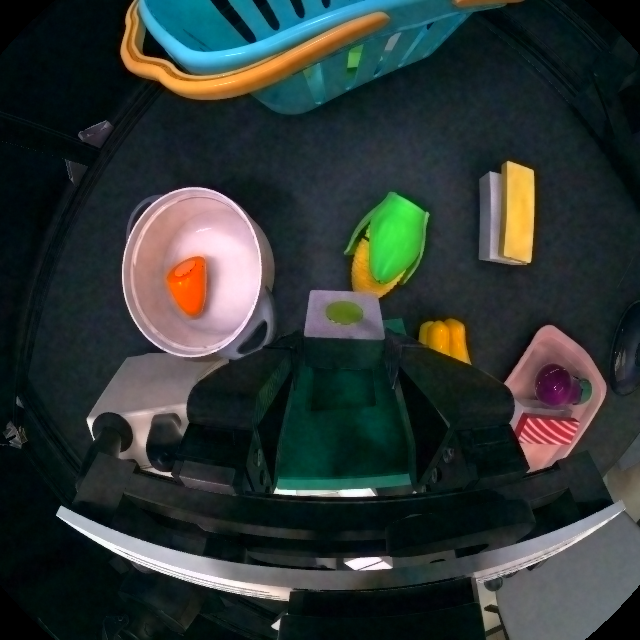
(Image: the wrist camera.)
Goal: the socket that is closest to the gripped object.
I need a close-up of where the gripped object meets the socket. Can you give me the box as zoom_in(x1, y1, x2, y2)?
zoom_in(220, 280, 390, 450)
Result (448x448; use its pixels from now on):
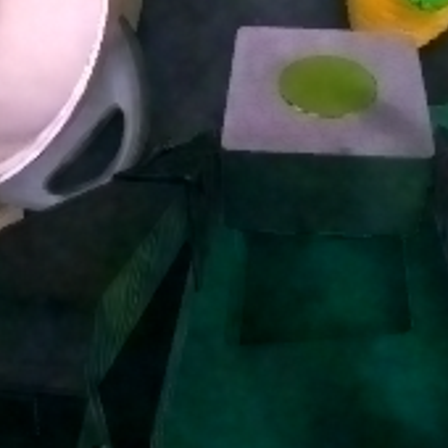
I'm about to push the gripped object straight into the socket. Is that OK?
Not yet. Tilt the gripped object's rear end 10.4 degrees left and 3.9 degrees farther from the camera, pivoting on its leading end. Shift the gripped object 4.6 mm left and 10.2 mm closer to the camera. Then slide it straight in.
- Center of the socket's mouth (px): [317, 267]
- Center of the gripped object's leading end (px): [321, 166]
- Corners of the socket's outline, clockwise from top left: [237, 211], [399, 195], [413, 332], [222, 346]
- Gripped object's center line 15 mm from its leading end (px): [325, 110]
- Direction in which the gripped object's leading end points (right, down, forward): [-0.01, 0.77, 0.64]
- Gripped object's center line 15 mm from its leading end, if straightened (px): [310, 108]
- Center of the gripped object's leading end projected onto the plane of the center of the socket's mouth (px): [332, 228]
